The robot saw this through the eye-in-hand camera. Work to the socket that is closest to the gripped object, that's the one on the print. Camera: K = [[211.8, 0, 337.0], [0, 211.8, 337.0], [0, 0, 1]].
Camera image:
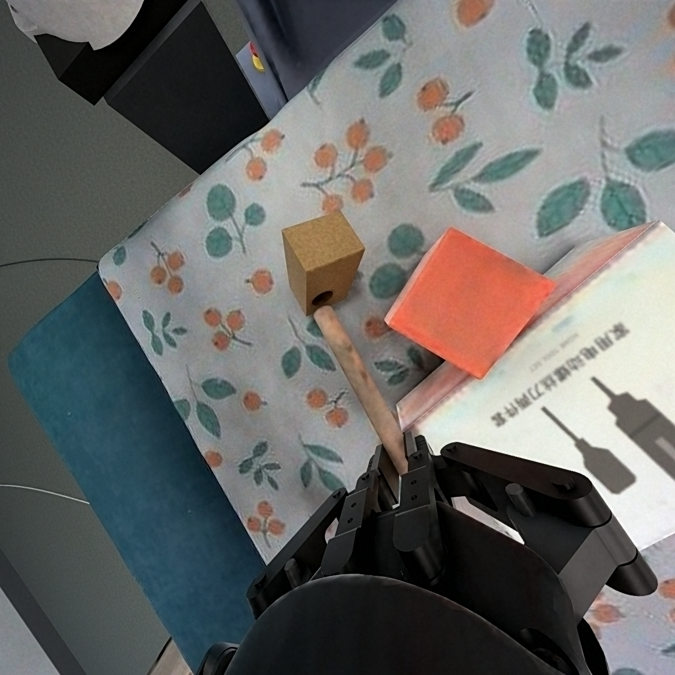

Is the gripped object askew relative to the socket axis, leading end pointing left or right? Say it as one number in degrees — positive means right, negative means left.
+0.7
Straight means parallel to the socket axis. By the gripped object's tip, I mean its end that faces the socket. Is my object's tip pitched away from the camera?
No.
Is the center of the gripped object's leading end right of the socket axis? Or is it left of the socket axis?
Left
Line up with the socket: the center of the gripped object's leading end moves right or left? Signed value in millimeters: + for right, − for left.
+5.5
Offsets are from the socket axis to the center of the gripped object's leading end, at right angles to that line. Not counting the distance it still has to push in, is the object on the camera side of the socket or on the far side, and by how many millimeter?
On the far side, 8.1 mm.
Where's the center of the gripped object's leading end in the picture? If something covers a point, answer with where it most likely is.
(320, 308)
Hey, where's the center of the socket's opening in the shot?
(322, 298)
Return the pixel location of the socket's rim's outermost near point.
(320, 293)
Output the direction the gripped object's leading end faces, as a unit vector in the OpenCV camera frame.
[-0.48, -0.87, 0.15]
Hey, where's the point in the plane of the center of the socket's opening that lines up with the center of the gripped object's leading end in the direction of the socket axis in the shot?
(318, 304)
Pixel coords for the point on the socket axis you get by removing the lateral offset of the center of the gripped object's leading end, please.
(324, 301)
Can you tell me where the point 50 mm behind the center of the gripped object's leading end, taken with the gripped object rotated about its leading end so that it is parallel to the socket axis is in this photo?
(350, 361)
